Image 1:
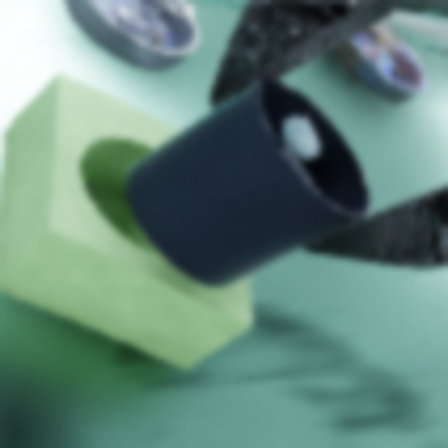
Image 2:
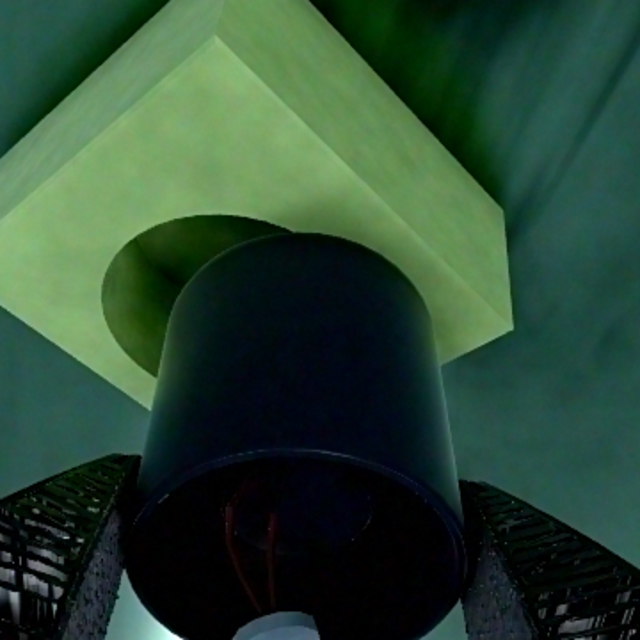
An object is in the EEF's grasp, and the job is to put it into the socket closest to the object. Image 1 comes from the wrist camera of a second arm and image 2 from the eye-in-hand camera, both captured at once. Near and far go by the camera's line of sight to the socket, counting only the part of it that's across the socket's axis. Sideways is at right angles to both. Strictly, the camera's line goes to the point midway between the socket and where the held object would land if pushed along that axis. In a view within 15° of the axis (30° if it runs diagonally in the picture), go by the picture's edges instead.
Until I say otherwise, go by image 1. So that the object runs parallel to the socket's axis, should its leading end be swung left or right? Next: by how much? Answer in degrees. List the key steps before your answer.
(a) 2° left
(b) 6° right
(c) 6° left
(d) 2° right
Leading end at (182, 224)
50 mm back along its center line: (277, 168)
If it were straight, that would be at (263, 162)
The difference has a component of 13.7 px right
At about 2.72 px/mm, that's 13.7 / 2.72 = 5.0 mm
Its rear end leans asin(5.0 / 50) = 6° that way, so its leading end points left
So: b

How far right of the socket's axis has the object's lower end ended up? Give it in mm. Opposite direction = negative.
16.5

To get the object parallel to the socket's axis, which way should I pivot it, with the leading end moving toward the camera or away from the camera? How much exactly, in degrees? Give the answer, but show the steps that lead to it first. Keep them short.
If it were straight, the object would be seen about 54° from end-on
It's seen about 61° from end-on
Its rear end leans 61 - 54 = 7° away from the camera, so its leading end points toward the camera
So: away, 7°

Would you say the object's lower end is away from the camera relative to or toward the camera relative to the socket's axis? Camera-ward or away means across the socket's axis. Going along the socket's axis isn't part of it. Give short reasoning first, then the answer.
Image 1: leading end at (182, 224), socket at (149, 197)
Image 2: leading end at (299, 341), socket at (231, 318)
Let g be the gap along the axis, d the offset away from image 1's camera, and s the offset to the right in image 1
s ≈ 16.5 mm
In image 1 it looks 1.2 mm out along the axis: 0.8 g + 0.6 d - 0.01 s = 1.2
In image 2 it looks 2.2 mm out along the axis: 0.72 g - 0.65 d - 0.26 s = 2.2
Solving: g = 5.0 mm, d = -4.4 mm
So: toward

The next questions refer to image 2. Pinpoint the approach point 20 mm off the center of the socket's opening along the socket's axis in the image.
(219, 380)

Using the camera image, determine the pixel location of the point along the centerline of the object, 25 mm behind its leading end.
(298, 411)

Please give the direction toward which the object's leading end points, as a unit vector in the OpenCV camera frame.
[0.05, -0.62, 0.78]

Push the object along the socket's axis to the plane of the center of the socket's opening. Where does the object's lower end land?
(301, 326)

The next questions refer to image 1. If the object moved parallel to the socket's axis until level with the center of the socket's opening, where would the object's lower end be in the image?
(174, 230)

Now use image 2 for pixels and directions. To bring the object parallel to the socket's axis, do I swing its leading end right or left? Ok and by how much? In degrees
right, 3°
